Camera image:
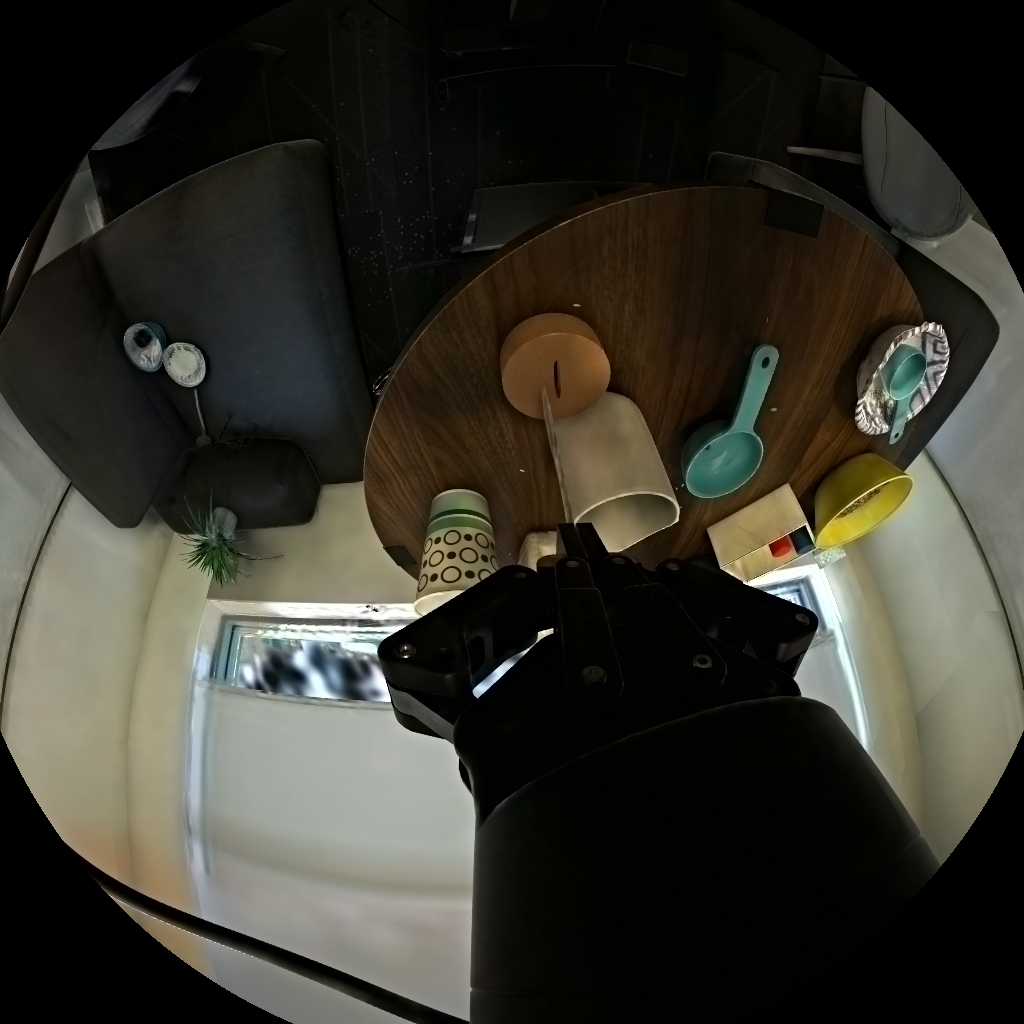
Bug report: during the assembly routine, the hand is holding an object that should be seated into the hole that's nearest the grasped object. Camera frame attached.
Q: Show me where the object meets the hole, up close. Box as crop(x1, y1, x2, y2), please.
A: crop(390, 320, 660, 590)
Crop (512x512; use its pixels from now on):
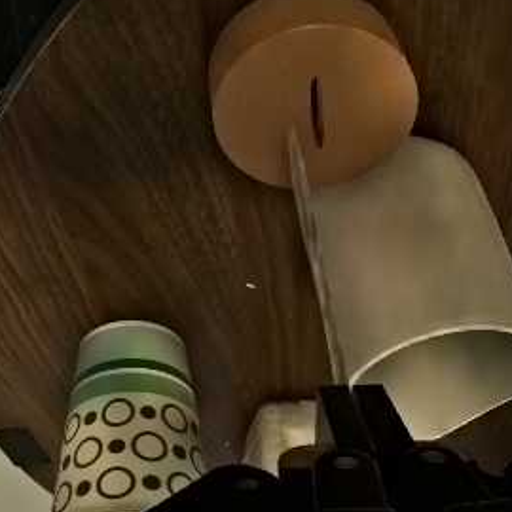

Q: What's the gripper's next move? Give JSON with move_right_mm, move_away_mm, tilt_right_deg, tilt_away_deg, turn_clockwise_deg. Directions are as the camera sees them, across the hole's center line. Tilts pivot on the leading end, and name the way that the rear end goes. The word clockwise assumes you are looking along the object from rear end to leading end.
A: {"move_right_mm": 11.6, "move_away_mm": -12.8, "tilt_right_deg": -1, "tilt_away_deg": 10, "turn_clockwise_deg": 0}

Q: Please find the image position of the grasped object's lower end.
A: (294, 163)

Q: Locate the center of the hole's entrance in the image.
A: (317, 114)

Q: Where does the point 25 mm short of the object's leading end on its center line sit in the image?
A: (303, 202)

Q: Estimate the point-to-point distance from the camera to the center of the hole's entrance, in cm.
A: 25.6 cm

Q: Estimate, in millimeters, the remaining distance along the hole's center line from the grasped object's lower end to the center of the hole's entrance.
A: 8.2 mm

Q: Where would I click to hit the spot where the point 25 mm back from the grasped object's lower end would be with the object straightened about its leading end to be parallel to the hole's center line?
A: (304, 212)
